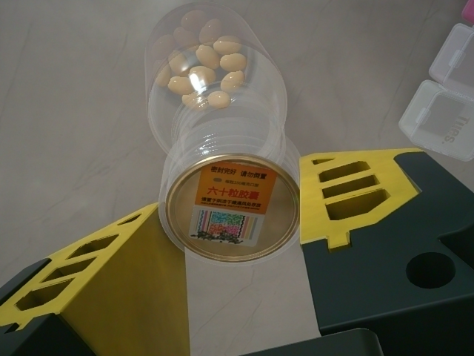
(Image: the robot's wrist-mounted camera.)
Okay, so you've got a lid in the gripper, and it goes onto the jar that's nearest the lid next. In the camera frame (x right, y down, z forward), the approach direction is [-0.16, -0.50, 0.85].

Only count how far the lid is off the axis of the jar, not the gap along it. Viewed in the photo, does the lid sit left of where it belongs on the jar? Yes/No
Yes
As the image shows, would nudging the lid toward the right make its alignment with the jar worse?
No
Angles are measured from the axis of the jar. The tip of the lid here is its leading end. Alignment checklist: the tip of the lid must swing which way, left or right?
left
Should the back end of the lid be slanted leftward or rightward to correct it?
It should be slanted rightward.
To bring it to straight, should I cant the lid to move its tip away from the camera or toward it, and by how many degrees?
Tip away from the camera, 2°
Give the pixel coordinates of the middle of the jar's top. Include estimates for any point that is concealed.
(232, 151)
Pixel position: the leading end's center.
(233, 178)
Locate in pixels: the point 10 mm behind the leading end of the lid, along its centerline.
(234, 200)
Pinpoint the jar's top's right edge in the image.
(285, 135)
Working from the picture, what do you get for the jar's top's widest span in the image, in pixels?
111
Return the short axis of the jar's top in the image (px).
97
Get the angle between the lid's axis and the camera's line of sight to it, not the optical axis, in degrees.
35
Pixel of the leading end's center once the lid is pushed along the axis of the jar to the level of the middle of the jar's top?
(225, 152)
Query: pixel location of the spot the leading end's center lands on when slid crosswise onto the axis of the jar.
(241, 177)
